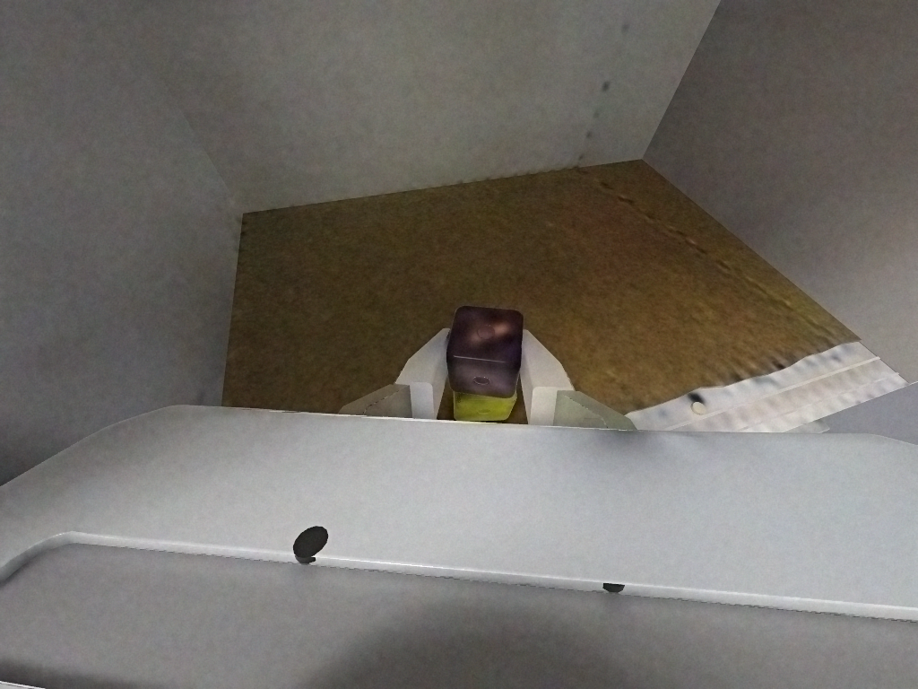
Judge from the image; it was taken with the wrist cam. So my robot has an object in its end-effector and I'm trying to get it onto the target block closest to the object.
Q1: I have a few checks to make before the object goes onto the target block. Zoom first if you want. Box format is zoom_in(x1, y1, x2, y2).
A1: zoom_in(420, 310, 550, 440)
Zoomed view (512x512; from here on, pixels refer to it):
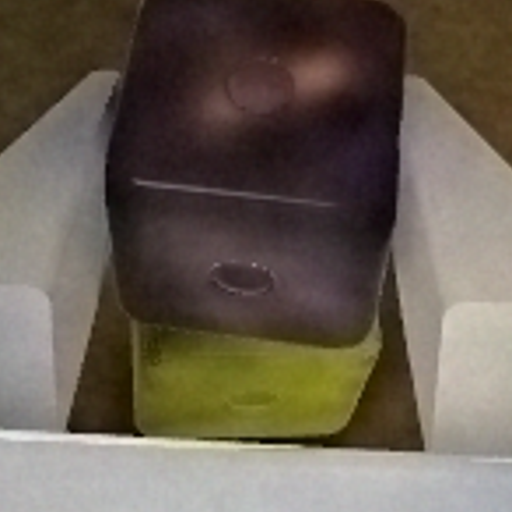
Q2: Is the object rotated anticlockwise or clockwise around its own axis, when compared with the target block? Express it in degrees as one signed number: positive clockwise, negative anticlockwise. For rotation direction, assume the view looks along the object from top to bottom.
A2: 12
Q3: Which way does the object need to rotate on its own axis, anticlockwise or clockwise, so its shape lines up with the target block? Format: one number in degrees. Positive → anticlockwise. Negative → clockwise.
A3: 12
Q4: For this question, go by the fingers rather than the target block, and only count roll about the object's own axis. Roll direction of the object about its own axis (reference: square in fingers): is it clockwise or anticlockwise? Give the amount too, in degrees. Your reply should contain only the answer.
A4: clockwise, 5°
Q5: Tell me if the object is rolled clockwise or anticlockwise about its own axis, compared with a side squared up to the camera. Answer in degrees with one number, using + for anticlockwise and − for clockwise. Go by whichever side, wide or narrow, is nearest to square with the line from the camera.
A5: -5
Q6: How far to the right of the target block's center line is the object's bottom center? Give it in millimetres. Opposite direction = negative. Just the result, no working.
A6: 0.3
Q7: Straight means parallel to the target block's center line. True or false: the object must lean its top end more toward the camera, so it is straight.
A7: True
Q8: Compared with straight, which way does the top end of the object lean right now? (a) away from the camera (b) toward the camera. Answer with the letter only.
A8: a
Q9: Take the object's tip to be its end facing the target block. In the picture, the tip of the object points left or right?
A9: right
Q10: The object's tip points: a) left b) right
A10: b
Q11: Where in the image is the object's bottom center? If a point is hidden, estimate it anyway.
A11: x=255, y=236
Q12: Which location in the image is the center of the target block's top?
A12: x=251, y=244
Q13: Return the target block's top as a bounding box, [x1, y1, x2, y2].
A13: [135, 145, 379, 354]
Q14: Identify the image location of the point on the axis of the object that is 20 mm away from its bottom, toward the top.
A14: x=258, y=157
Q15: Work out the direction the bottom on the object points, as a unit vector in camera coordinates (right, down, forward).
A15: [0.05, 0.59, 0.80]
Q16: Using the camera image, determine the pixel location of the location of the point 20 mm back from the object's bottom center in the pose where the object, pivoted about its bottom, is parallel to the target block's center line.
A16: x=268, y=163
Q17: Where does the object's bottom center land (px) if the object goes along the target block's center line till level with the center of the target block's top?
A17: x=253, y=244
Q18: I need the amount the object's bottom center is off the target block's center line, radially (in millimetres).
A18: 0.3 mm
